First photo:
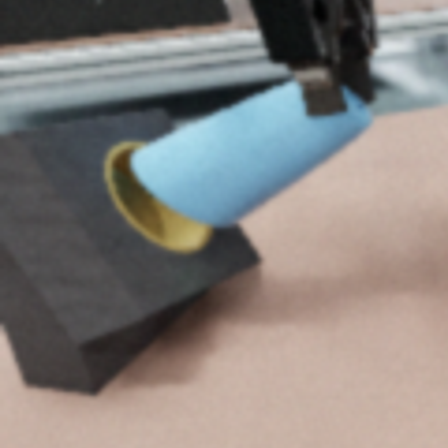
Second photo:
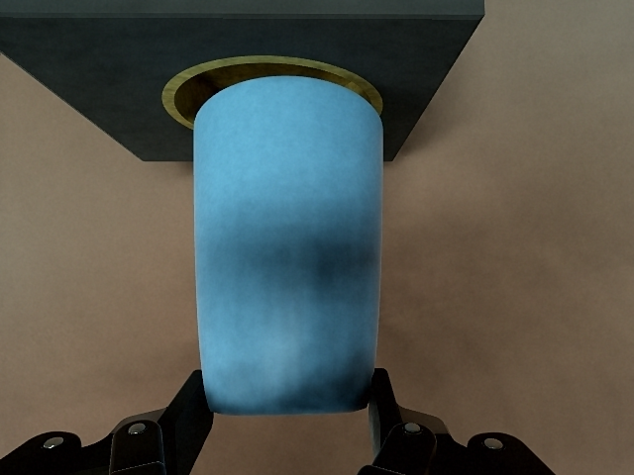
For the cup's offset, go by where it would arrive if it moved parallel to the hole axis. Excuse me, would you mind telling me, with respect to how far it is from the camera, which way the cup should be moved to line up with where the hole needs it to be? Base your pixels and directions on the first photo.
Nearer the camera
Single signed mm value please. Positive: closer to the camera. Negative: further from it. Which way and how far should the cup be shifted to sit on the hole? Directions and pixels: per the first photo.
6.3
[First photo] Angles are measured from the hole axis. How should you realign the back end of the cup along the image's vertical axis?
Tilt it down
